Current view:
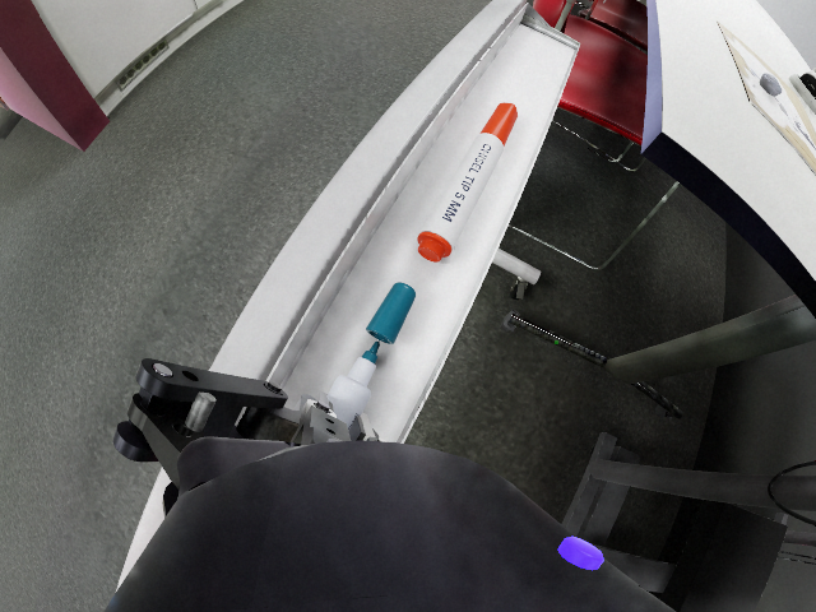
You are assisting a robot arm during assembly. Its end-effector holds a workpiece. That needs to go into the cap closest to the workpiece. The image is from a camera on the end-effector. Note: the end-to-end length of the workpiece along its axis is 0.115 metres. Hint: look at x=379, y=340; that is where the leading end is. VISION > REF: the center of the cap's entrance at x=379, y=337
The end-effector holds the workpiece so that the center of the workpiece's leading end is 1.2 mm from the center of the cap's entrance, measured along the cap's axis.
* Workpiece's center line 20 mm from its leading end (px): x=360, y=375
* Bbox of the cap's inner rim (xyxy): [368, 331, 389, 343]
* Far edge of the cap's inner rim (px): x=378, y=339
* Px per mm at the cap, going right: 2.0
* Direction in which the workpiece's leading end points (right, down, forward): [0.45, -0.84, 0.32]
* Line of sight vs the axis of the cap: 80 degrees
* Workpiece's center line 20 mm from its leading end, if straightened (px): x=360, y=375
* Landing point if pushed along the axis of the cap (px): x=380, y=338

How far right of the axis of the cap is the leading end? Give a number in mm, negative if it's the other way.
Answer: 0.7

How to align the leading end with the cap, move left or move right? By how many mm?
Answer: Left, 0.7 mm

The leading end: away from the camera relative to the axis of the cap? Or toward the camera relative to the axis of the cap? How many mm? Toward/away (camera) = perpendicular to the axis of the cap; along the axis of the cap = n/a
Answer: Unclear from this view: probably between 5.0 mm toward and 10.0 mm away. A closer look or another angle would help.

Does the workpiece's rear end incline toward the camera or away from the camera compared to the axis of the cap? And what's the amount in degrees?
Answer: Toward, 2 degrees
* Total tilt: 2 degrees
